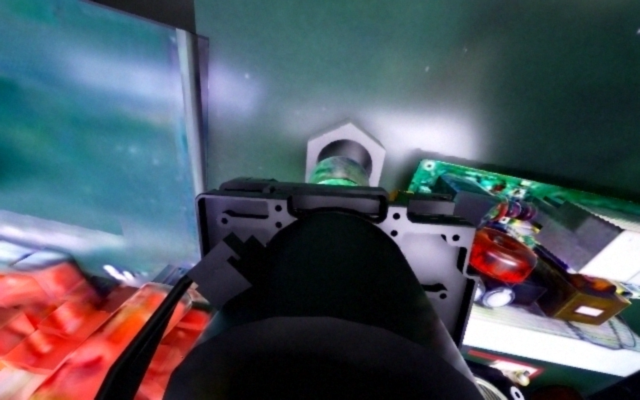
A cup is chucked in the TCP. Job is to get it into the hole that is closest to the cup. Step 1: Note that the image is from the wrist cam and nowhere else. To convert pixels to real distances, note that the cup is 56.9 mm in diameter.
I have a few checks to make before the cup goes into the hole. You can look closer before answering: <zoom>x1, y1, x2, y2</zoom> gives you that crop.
<zoom>280, 130, 400, 250</zoom>
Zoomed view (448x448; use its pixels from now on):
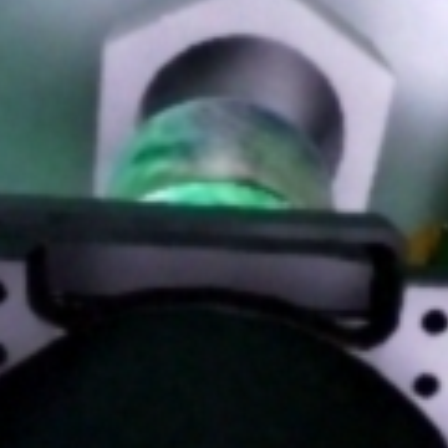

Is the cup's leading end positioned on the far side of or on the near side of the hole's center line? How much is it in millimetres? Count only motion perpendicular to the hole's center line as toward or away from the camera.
Far side, 7.8 mm

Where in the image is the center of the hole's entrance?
(237, 141)

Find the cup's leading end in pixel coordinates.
(218, 204)

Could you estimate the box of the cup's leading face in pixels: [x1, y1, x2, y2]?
[108, 96, 331, 298]

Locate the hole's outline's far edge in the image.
(236, 237)

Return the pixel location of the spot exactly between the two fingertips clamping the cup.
(211, 296)

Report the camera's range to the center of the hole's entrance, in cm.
22.3 cm

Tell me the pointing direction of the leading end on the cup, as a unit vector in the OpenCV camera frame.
[0.11, -0.48, 0.87]

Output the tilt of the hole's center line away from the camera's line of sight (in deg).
19 degrees

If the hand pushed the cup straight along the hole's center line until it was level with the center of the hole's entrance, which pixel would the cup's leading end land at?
(219, 168)
